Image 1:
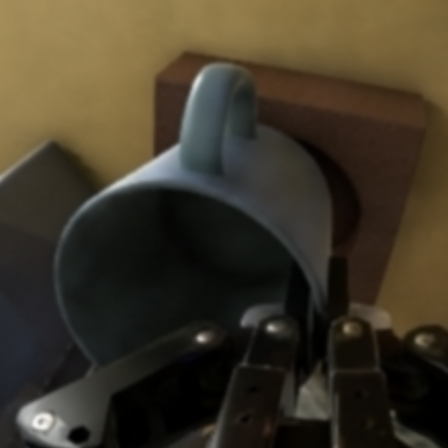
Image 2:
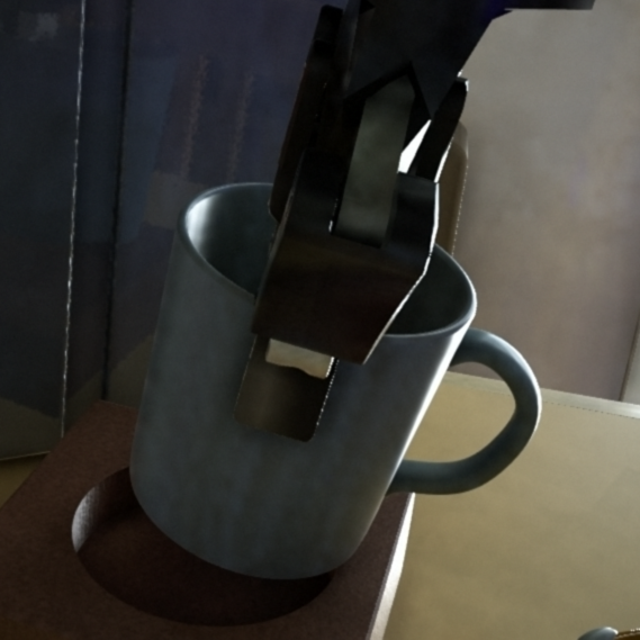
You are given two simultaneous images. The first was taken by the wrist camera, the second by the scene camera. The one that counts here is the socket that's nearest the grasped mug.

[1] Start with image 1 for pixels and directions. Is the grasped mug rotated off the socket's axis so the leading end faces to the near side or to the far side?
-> far side
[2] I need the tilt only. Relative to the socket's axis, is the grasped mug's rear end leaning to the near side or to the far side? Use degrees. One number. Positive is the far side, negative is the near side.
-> -10
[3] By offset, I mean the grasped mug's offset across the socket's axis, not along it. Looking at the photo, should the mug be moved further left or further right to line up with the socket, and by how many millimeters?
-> Further right, 12.5 mm
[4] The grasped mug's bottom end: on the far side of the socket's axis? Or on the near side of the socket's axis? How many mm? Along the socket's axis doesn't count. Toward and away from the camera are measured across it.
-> 6.7 mm to the near side
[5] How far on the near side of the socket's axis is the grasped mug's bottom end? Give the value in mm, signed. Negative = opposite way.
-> 6.7
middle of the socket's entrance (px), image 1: (270, 213)
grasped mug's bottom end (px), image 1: (244, 206)
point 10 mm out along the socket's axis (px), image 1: (266, 225)
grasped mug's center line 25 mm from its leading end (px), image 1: (230, 229)
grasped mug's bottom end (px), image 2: (247, 490)
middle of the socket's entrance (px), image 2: (206, 531)
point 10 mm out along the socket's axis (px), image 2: (208, 505)
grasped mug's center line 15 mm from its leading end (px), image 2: (259, 453)
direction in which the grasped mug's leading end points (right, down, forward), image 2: [-0.23, 0.88, 0.42]
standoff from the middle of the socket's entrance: 11.7 mm
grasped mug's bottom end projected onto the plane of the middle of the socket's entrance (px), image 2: (244, 520)
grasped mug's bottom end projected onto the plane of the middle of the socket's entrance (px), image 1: (250, 192)
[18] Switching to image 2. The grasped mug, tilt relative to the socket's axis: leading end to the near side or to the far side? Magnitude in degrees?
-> 3° to the far side
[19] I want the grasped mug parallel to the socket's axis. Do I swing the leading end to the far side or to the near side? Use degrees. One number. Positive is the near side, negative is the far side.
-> 3
